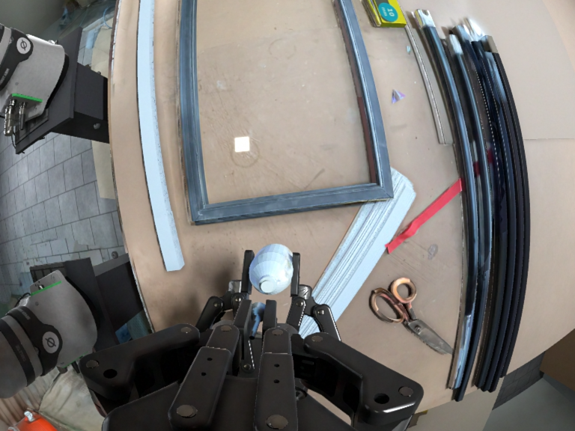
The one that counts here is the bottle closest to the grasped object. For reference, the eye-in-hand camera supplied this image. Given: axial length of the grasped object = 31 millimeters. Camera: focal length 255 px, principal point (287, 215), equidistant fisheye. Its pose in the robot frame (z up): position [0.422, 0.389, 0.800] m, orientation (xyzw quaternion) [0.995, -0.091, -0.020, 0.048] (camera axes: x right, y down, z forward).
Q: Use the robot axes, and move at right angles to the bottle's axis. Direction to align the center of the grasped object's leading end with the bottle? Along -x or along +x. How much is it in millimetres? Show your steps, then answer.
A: Move right ≈ 0.6 mm, along [0.89, -0.45, 0.00]
Move to the far side ≈ -7.9 mm, along [-0.45, -0.89, 0.00]
x: 0.6 × 0.89 + -7.9 × -0.45 = 4.1 mm
=> +x, 4.1 mm

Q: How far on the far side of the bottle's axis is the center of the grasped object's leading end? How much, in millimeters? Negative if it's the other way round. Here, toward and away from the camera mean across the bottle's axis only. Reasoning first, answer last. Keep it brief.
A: Leading end at (258, 310), bottle at (266, 287)
Gap along the axis ≈ 24.4 mm
Pushed straight on, it lands at (263, 296)
Its miss has a component of 9.7 px to the far side
Scale that way ≈ 1.23 px/mm
Offset = 9.7 / 1.23 = 7.9 mm
=> 7.9

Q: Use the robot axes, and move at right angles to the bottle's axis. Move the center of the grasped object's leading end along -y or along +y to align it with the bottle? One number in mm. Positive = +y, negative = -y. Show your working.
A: Move right ≈ 0.6 mm, along [0.89, -0.45, 0.00]
Move to the far side ≈ -7.9 mm, along [-0.45, -0.89, 0.00]
y: 0.6 × -0.45 + -7.9 × -0.89 = 6.8 mm
=> 6.8

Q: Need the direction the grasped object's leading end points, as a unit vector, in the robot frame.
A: [0.00, 0.01, -1.00]

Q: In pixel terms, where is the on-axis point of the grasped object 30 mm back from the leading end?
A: (251, 335)

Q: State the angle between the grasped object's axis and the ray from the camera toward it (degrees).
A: 29°

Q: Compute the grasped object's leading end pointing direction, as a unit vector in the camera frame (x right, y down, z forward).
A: [0.03, -0.11, 0.99]

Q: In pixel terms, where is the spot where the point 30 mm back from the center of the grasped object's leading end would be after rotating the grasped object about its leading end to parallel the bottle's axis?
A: (251, 334)
